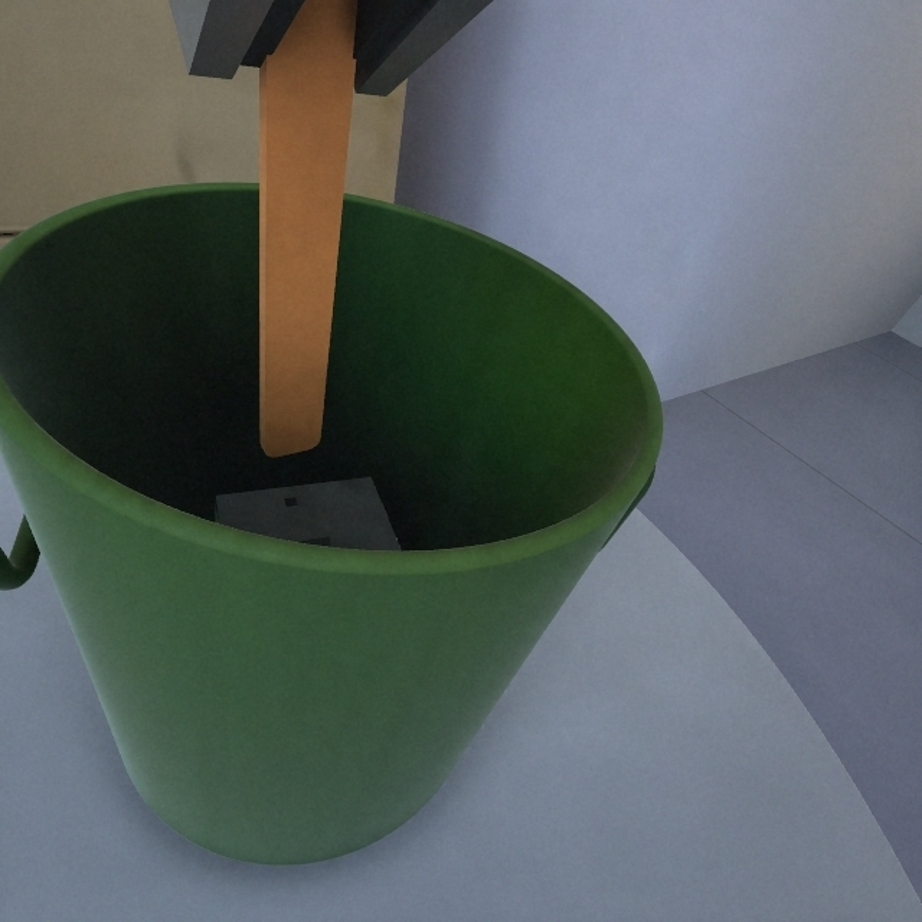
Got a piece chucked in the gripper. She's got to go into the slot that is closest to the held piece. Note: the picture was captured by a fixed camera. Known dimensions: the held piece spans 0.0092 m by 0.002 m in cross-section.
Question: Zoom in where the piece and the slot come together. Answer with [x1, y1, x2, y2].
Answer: [120, 270, 460, 610]
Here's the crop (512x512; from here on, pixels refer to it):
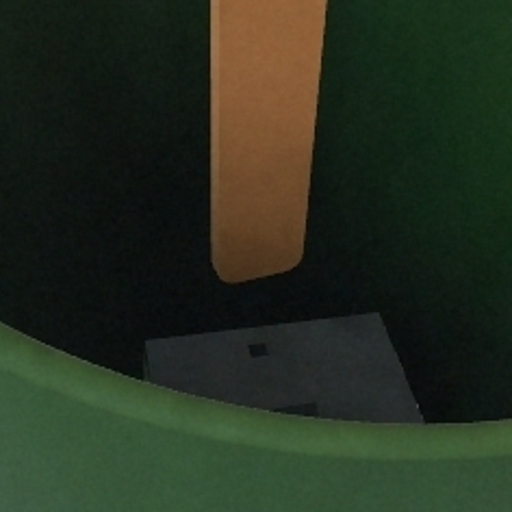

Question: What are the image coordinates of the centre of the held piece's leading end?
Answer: (257, 270)

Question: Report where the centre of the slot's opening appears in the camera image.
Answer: (277, 418)

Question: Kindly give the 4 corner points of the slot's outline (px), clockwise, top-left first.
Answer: (232, 415), (315, 402), (321, 421), (237, 436)

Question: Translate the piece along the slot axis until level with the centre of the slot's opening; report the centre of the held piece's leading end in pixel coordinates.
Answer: (247, 415)

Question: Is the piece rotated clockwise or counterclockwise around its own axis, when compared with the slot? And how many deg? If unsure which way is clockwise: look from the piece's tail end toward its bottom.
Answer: Counterclockwise, 10°

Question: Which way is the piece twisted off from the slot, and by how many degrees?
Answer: Counterclockwise, 10°

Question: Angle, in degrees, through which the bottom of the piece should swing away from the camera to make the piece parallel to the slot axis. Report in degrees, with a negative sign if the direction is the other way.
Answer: -1

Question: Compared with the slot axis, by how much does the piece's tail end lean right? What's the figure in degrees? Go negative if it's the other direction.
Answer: -1
